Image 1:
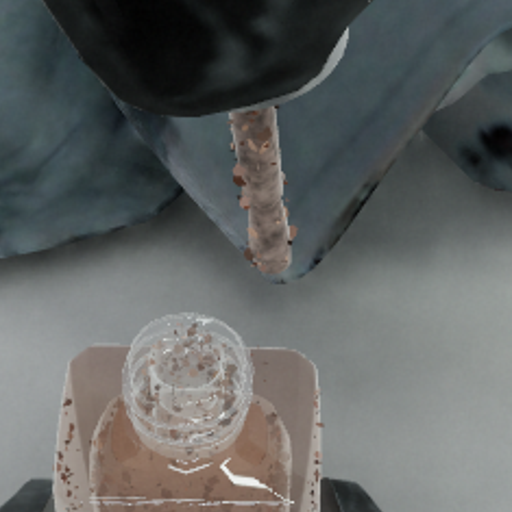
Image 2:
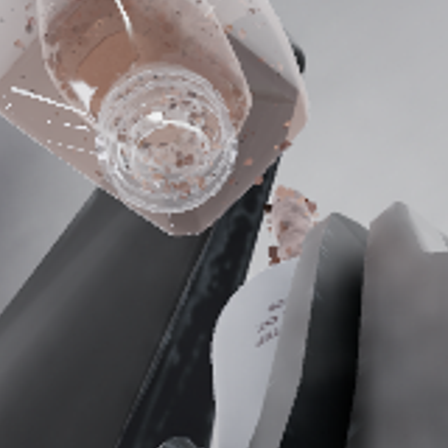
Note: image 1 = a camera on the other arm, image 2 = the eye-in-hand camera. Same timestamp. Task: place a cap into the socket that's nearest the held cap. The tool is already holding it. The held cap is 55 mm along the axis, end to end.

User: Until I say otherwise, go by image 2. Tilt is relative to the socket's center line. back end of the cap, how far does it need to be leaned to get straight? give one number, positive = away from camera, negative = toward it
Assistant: +6°
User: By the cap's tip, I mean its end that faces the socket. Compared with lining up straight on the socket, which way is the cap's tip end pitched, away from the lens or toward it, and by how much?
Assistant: Away from the lens, 6°
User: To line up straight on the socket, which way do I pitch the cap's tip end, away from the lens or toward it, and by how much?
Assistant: Toward the lens, 6°
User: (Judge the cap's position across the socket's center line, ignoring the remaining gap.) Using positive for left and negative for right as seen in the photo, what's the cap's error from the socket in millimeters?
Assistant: -8.0 mm
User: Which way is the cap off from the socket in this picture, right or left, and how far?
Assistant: Right, 8.0 mm
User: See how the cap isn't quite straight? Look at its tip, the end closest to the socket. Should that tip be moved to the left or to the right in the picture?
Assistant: Left
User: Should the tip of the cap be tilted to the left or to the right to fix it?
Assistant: The tip should be tilted to the left.
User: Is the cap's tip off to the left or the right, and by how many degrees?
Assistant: The right, 5°
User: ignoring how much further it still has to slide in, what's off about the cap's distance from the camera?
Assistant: it's too far
